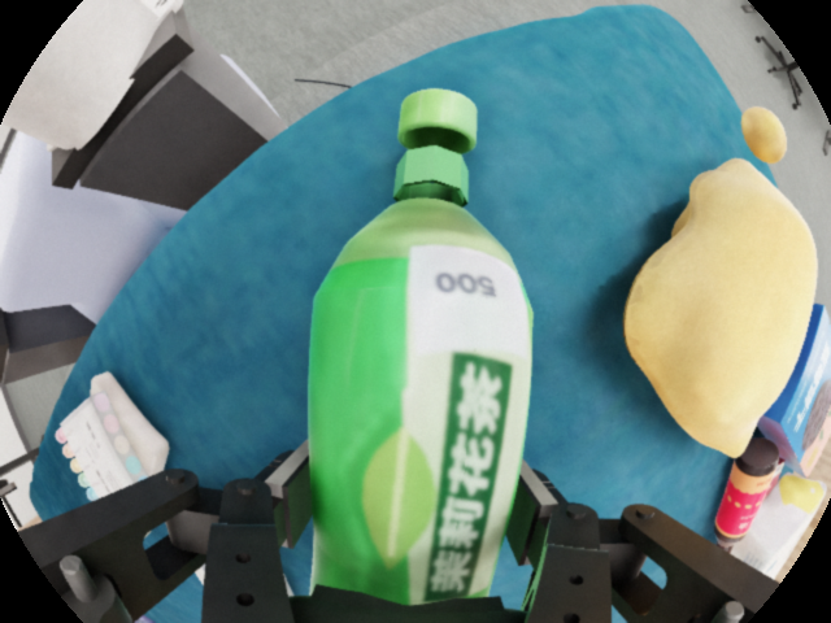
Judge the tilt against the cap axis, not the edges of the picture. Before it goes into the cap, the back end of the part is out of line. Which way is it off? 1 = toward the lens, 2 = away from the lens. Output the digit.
1
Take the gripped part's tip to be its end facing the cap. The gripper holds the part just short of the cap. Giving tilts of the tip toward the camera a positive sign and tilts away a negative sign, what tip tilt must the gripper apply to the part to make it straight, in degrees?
+15°
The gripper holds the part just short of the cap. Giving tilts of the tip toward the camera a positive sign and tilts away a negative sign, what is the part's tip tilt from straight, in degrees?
-15°
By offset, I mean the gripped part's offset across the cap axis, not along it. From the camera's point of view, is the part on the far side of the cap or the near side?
The near side
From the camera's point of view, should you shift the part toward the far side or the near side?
The far side
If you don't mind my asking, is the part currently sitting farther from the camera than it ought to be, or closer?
closer
